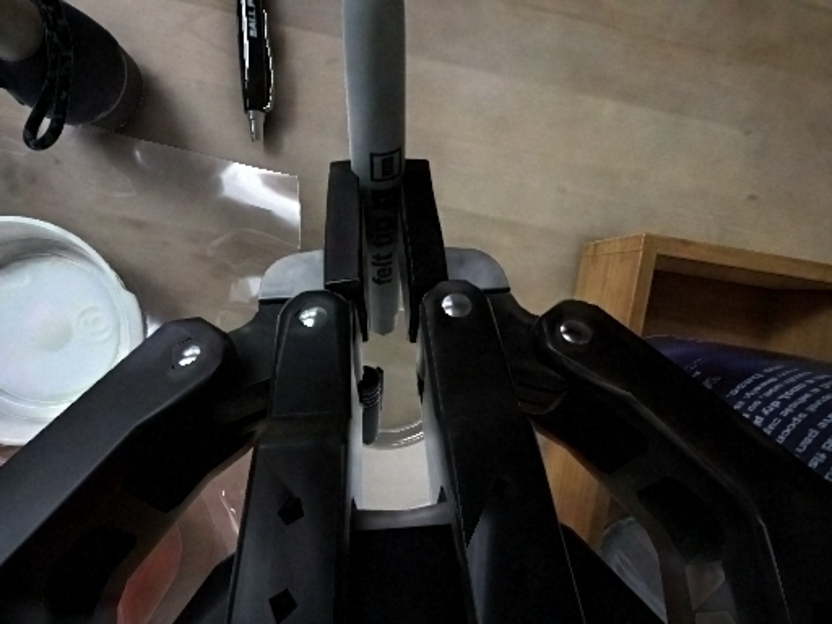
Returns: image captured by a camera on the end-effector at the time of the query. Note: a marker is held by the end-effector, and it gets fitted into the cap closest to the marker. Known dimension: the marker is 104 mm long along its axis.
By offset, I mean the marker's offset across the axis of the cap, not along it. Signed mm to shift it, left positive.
8 mm
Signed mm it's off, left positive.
-8 mm
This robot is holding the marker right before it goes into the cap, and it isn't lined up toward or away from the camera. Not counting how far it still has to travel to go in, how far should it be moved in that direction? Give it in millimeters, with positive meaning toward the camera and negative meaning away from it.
-2 mm
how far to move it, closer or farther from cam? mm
farther, 2 mm
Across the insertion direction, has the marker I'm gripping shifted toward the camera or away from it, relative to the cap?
It has shifted toward the camera.
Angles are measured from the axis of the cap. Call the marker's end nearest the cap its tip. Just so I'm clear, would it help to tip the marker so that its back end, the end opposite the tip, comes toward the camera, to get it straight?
No
